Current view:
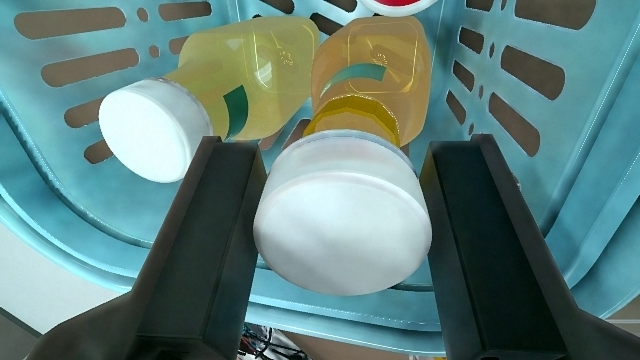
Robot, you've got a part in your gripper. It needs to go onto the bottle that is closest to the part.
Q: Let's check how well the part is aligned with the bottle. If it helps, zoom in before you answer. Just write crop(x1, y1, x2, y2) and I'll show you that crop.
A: crop(240, 30, 490, 280)
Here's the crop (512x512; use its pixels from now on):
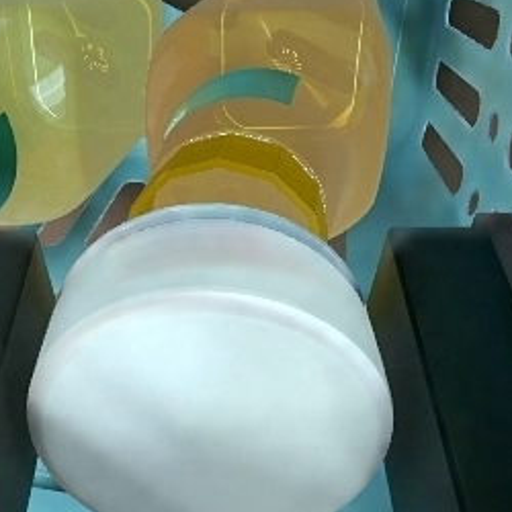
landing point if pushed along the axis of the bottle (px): (235, 250)
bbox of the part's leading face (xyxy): [54, 201, 365, 444]
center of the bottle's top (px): (220, 258)
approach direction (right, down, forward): [0.24, -0.53, 0.82]
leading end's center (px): (207, 341)
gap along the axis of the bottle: 25.1 mm
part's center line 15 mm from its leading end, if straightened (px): (182, 421)
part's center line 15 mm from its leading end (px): (205, 430)
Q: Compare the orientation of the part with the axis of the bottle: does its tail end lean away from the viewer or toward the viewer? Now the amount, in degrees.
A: away, 1°
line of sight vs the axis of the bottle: 29°
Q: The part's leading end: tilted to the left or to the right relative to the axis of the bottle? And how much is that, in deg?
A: left, 10°
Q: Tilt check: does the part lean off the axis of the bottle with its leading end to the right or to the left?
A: left
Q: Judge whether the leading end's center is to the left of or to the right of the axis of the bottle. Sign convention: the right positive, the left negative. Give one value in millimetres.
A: 1.9
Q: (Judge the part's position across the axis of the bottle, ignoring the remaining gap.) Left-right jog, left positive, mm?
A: 1.9 mm
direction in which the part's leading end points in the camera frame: [0.07, -0.59, 0.80]
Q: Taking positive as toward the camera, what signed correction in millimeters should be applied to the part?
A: -2.1 mm
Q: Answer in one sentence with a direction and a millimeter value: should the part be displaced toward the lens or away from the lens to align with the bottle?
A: It should be displaced 2.1 mm away from the lens.
